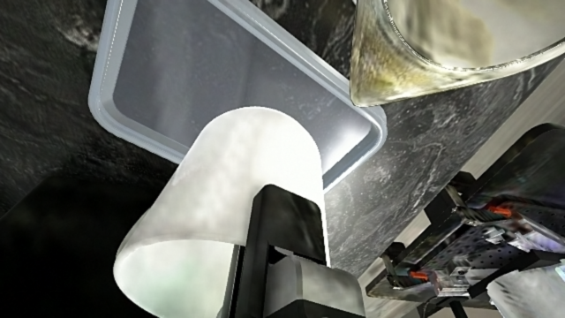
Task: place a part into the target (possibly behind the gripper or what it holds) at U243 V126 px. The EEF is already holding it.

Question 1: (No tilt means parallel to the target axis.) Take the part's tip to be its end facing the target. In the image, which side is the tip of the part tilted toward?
Right
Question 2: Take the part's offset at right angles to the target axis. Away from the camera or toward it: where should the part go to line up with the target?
Away from it
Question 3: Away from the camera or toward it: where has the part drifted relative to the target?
Toward it
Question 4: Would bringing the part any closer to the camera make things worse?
Yes
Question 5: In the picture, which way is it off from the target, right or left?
right
